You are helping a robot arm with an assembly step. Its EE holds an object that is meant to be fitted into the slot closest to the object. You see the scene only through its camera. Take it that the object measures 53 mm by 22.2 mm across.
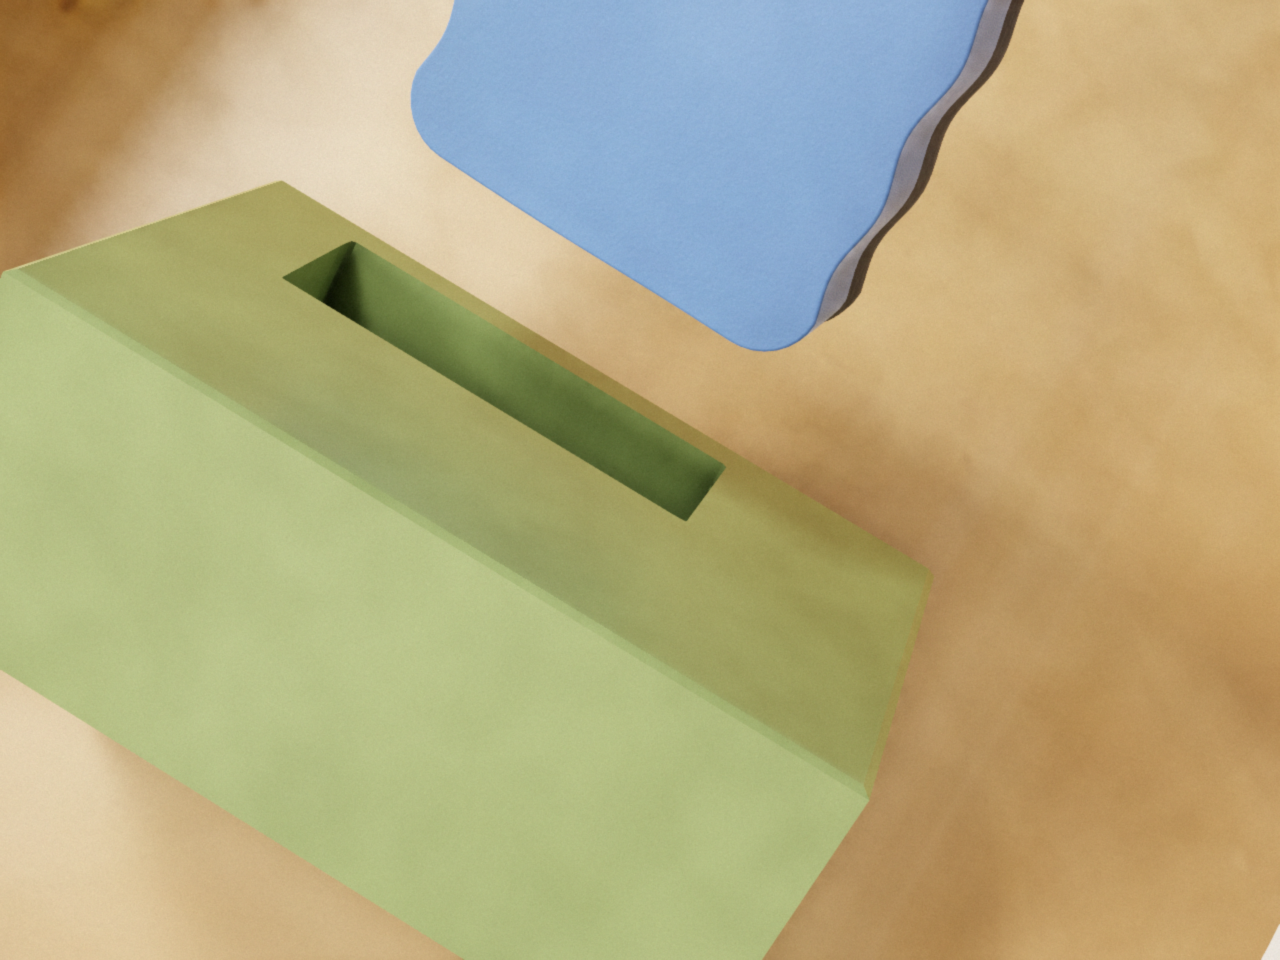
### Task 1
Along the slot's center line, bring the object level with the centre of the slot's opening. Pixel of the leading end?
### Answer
(529, 390)
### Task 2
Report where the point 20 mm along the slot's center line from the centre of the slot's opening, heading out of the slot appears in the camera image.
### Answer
(587, 228)
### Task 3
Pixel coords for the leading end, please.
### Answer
(612, 236)
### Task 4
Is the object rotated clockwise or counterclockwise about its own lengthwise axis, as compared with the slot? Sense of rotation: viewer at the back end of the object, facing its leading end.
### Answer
Clockwise
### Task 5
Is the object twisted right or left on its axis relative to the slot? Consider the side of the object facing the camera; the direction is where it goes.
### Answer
Left
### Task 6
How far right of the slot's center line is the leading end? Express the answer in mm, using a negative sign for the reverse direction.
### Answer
3.0
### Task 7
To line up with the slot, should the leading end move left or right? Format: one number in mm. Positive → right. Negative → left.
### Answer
-3.0
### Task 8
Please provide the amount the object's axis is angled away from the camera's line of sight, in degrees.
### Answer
73°
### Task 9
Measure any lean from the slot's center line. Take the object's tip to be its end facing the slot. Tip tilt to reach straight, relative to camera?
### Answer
2° toward the camera.
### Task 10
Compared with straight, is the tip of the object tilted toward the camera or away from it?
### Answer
The tip is tilted 2° away from the camera.
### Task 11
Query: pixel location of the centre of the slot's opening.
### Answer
(510, 373)
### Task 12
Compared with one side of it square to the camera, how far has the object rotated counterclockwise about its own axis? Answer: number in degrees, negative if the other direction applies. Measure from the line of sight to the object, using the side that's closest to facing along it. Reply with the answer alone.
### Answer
-14
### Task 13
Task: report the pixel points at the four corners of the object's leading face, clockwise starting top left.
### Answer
(403, 137), (485, 120), (811, 330), (758, 367)
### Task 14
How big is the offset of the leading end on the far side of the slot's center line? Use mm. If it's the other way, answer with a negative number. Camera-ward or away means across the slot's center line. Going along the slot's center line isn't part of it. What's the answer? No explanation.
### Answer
-1.9
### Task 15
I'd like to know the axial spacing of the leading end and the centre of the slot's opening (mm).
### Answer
21.1 mm
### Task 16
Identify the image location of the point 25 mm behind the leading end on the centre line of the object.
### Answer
(718, 40)
